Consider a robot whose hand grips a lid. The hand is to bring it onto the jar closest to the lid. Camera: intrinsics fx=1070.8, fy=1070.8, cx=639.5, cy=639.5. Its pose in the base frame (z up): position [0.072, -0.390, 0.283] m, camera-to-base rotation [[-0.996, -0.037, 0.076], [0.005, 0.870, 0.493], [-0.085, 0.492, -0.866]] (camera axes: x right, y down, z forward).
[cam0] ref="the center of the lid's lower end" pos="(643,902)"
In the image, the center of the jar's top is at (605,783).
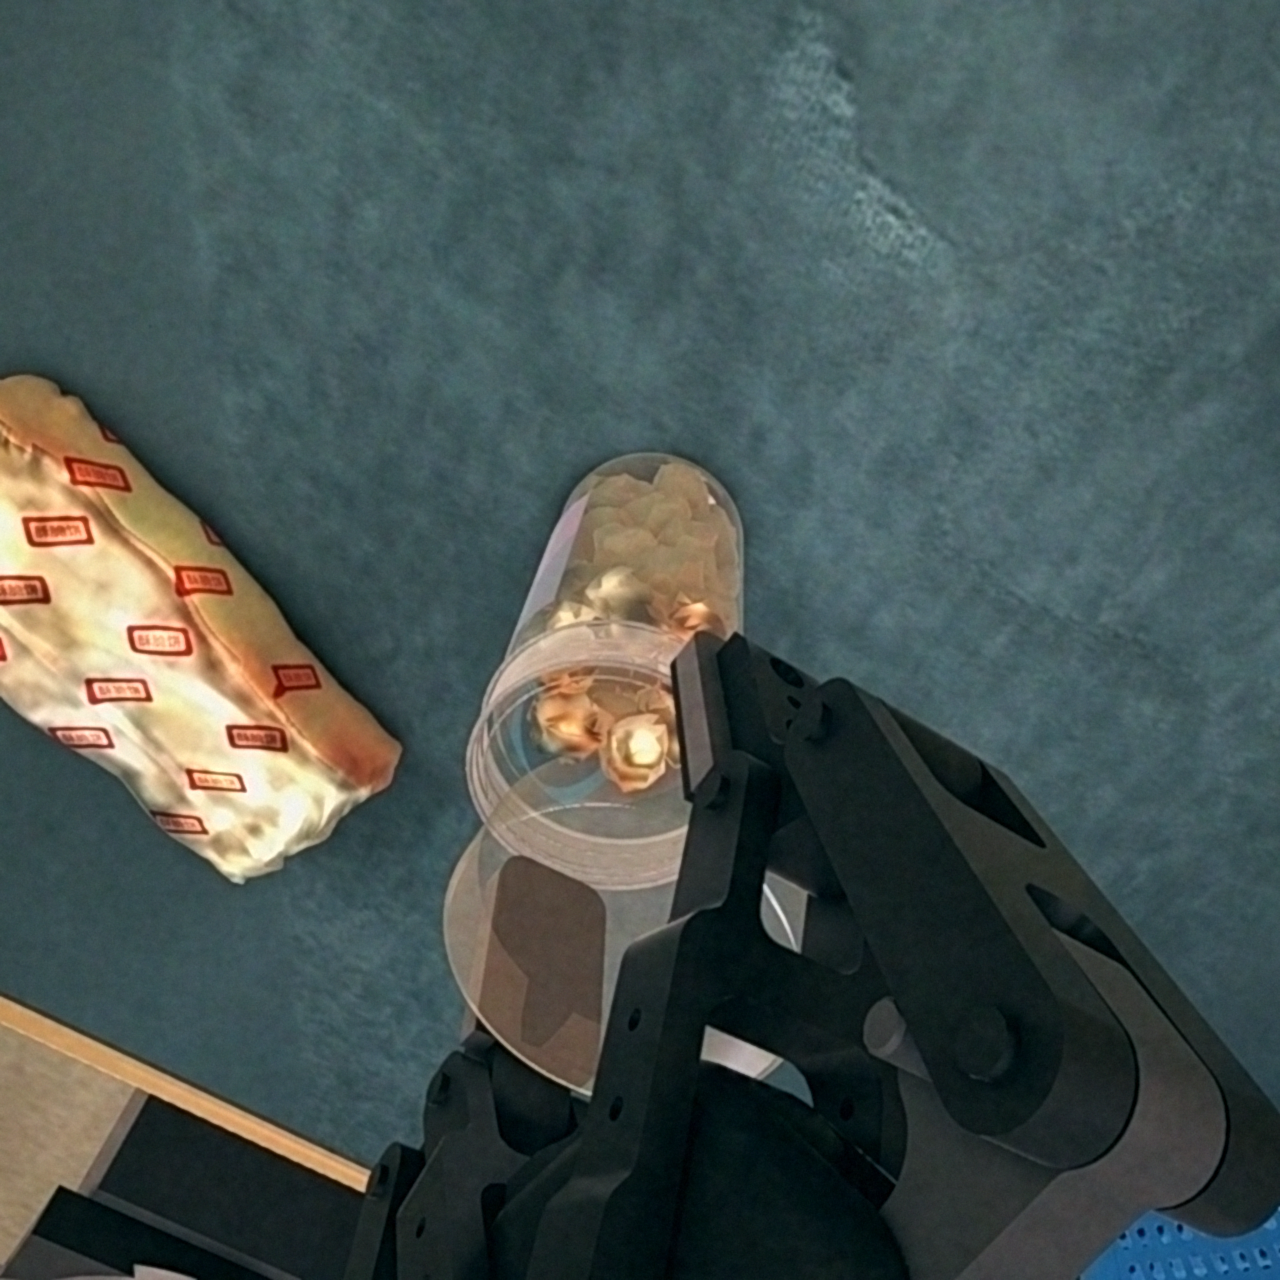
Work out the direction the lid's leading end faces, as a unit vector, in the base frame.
[-0.15, 0.10, -0.98]
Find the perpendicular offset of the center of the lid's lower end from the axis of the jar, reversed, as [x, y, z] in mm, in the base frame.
[10.7, 8.6, 0.0]
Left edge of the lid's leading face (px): (478,858)
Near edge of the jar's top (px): (622,662)
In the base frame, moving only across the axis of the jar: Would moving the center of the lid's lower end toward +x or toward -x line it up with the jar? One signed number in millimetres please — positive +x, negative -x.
10.7
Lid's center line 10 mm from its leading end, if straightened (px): (637,950)
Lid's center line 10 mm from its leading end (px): (627,943)
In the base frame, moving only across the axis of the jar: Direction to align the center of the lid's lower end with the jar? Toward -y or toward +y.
+y
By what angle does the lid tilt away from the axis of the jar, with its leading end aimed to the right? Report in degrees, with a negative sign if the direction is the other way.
9
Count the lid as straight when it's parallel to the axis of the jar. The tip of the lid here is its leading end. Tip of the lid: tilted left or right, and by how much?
Right by 9°
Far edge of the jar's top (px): (591,889)
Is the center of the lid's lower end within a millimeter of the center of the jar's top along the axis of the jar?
No
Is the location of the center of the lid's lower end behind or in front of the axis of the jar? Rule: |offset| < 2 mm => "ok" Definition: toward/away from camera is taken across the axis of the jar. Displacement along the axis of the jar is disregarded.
In front
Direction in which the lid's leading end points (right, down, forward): [0.23, -0.39, 0.89]
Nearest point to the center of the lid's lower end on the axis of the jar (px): (577,938)
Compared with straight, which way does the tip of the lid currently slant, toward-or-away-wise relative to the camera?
Away from the camera
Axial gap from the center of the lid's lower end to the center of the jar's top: 40.7 mm
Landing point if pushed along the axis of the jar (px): (661,749)
